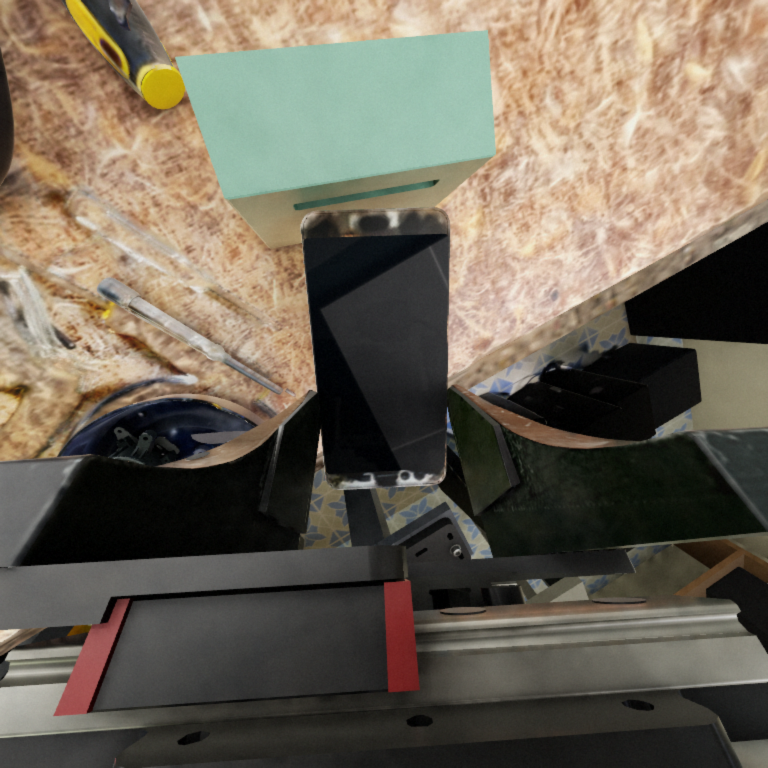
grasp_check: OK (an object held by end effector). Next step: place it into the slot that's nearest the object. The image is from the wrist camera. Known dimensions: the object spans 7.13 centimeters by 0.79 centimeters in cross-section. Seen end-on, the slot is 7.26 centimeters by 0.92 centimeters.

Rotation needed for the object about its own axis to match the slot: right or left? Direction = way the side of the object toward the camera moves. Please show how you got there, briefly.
Across its leading end, its midline runs from [307, 213] to [441, 208]
Matched to the slot, that would run from [305, 207] to [438, 213]
So it's rolled about 11° left
So: right
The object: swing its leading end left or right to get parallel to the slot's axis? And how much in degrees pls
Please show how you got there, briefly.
Leading end at [375, 210]
50 mm back along its center line: [379, 318]
If it were straight, that would be at [395, 316]
The difference has a component of 16.3 px left
At about 1.9 px/mm, that's 16.3 / 1.9 = 8.6 mm
Its back end leans asin(8.6 / 50) = 10° that way, so its leading end points right
So: left, 10 deg
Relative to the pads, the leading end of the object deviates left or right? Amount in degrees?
0 deg
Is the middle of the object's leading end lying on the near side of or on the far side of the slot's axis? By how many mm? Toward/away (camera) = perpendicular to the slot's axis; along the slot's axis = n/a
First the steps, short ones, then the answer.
Leading end at [375, 210], slot at [368, 194]
Gap along the axis ≈ 8.6 mm
Pushed straight in, it lands at [371, 190]
Its miss has a component of 3.9 px to the near side
Scale that way ≈ 0.73 px/mm
Offset = 3.9 / 0.73 = 5.3 mm
So: near side, 5.3 mm
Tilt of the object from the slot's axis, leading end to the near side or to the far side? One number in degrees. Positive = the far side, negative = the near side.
6
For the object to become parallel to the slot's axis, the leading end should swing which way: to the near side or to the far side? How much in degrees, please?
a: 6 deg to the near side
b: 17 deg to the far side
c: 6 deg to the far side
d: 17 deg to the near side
a
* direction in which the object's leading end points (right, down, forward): [-0.04, -0.97, -0.23]
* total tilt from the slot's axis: 12 deg
